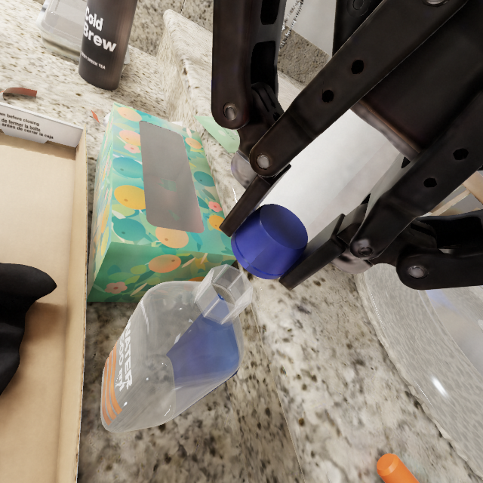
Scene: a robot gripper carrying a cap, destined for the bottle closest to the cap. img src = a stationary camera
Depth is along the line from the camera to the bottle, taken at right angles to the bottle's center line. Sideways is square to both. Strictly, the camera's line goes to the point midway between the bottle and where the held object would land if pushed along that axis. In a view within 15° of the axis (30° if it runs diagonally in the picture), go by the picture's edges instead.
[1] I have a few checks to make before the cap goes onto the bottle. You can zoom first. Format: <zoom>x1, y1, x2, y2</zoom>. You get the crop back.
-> <zoom>160, 210, 310, 360</zoom>
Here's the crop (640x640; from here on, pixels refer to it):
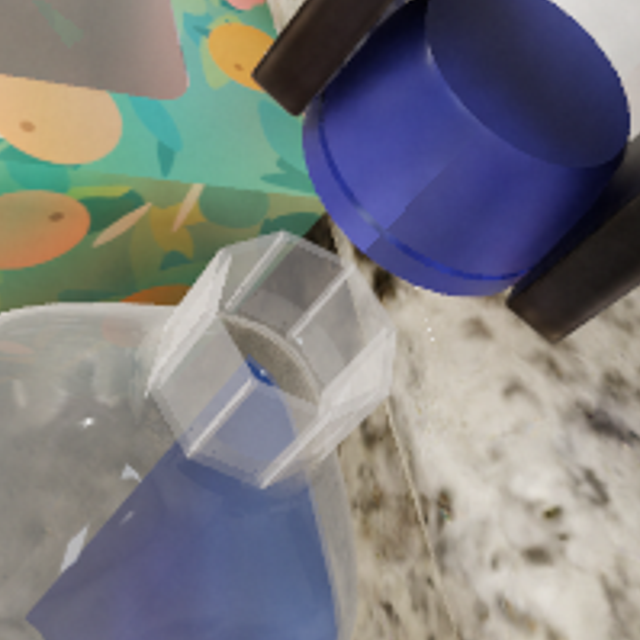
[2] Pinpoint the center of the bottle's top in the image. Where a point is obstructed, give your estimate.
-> (305, 321)
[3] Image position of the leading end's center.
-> (422, 180)
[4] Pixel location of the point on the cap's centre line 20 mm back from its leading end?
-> (521, 75)
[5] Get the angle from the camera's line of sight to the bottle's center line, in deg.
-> 44°
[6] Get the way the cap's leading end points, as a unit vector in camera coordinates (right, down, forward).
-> [-0.47, 0.57, 0.68]
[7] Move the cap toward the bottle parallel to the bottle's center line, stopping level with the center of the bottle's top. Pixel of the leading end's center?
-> (341, 273)
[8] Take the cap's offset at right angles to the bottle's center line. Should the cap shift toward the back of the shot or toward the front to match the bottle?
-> Toward the front
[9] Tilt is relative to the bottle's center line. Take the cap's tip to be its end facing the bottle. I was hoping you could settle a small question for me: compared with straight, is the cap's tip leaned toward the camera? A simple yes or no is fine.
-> No
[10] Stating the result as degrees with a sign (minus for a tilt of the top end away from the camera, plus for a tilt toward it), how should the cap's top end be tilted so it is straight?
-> -4°
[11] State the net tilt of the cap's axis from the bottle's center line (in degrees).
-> 4°
